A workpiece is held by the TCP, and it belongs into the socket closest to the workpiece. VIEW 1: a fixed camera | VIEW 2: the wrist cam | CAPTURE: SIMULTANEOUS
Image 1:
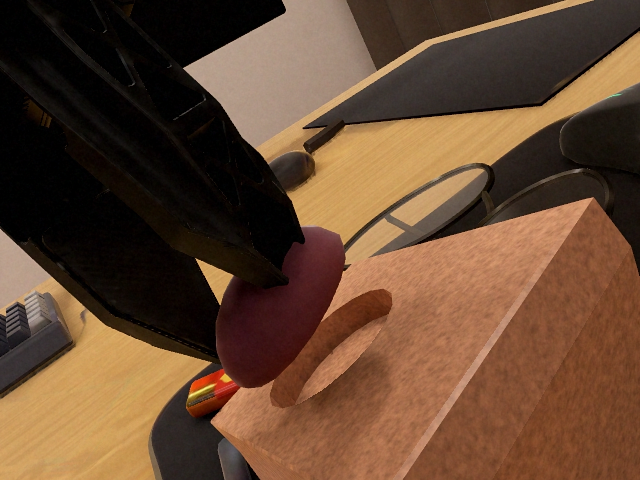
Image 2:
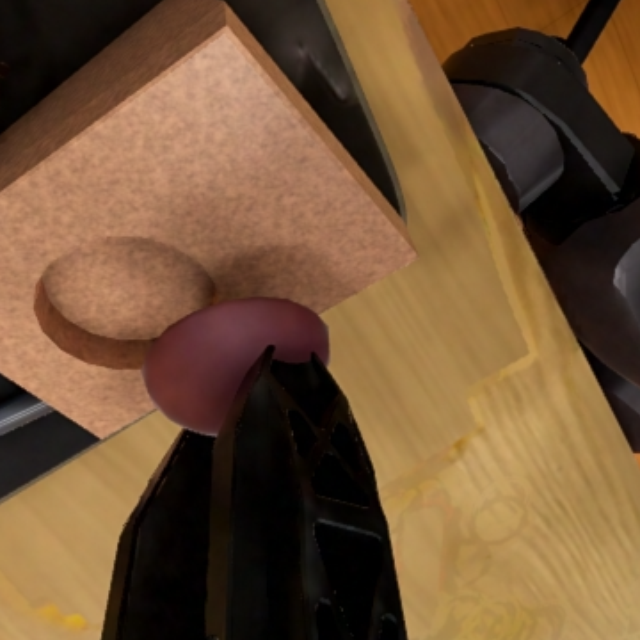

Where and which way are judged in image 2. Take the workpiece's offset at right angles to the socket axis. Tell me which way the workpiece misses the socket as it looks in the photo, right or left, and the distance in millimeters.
Right, 24.7 millimeters

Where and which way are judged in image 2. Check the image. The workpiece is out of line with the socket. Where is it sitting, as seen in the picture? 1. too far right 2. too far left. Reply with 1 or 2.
1

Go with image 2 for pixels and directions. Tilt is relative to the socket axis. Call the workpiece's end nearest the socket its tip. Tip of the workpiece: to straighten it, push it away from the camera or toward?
Away

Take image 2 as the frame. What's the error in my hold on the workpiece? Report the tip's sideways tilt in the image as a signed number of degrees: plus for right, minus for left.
-9°

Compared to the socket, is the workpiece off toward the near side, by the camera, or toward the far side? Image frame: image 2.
Toward the near side, 10.2 mm.

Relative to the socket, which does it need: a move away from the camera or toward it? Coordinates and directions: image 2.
away

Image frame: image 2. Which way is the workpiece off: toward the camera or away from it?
Toward the camera, 10.2 mm.
